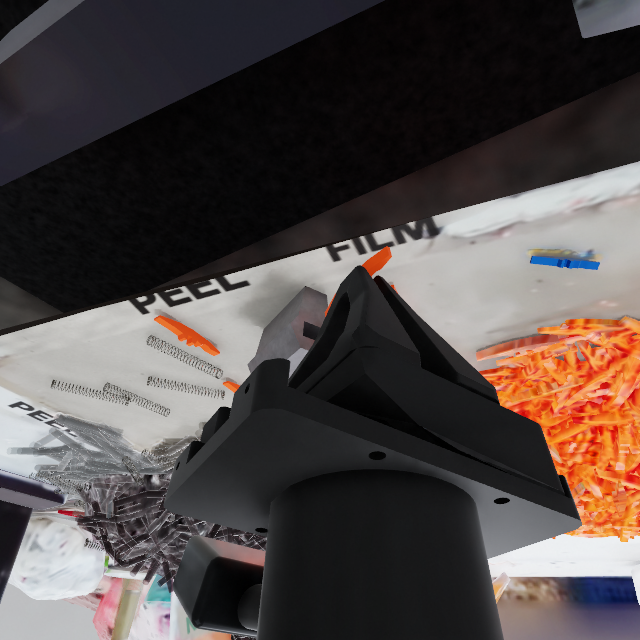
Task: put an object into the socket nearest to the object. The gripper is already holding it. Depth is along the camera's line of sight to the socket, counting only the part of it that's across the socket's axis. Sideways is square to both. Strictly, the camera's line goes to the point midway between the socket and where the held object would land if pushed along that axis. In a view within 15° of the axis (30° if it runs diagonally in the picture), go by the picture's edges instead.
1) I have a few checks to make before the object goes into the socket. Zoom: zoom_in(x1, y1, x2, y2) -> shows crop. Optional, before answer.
zoom_in(240, 290, 340, 390)
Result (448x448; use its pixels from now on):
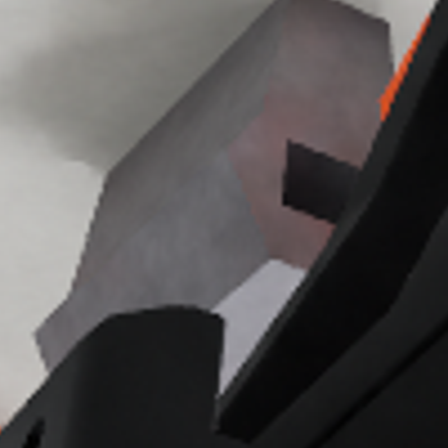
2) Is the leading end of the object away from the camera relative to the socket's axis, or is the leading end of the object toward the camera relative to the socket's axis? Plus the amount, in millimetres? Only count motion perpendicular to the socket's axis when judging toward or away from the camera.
toward, 4.4 mm
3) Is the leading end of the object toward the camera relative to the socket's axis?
yes
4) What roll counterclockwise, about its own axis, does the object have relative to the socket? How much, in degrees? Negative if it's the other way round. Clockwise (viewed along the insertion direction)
5
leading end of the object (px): [387, 122]
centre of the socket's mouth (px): [330, 189]
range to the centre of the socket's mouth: 23.1 cm
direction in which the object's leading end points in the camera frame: [-0.54, 0.55, 0.64]
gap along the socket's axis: 17.8 mm
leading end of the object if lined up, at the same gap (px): [417, 114]
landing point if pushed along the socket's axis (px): [300, 198]
